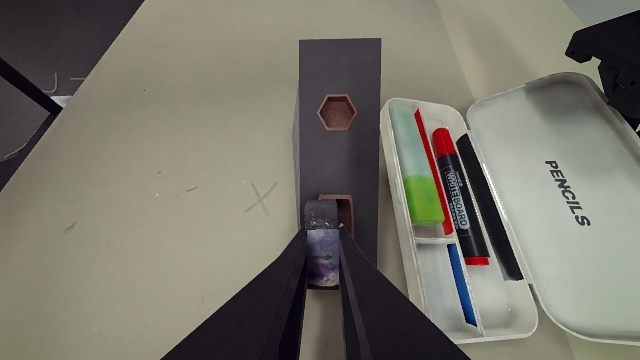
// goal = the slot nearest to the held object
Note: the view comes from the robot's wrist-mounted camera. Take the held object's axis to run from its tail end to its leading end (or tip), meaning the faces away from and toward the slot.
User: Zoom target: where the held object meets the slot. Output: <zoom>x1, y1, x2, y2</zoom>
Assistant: <zoom>250, 180, 390, 320</zoom>
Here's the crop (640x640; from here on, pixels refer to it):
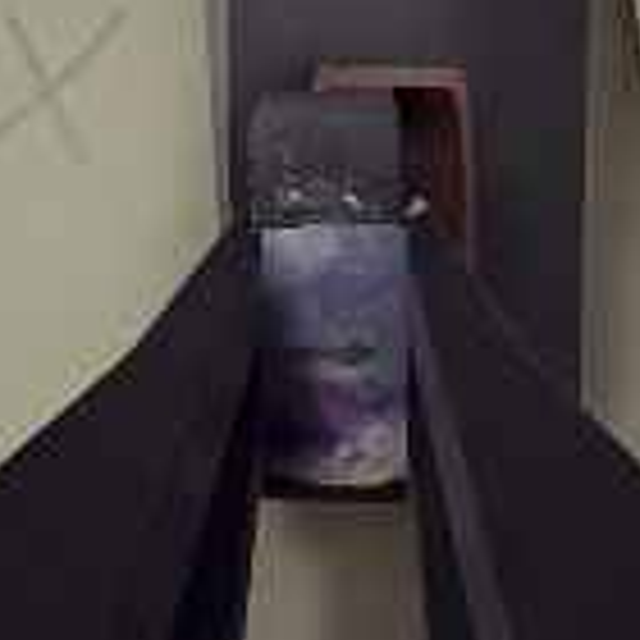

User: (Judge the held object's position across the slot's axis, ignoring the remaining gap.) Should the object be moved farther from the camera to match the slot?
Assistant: Yes

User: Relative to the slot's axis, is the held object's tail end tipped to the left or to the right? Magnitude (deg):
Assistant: 0 degrees

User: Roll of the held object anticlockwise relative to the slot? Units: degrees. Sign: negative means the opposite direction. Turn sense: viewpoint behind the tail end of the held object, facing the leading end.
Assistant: 1

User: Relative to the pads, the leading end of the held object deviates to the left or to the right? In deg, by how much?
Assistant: 0 degrees
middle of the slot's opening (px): (394, 259)
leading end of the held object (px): (337, 258)
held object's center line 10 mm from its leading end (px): (336, 289)
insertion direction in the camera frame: [0.04, -0.07, 1.00]
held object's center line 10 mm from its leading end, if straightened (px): (335, 289)
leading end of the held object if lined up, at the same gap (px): (394, 265)
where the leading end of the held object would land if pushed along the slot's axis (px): (338, 253)
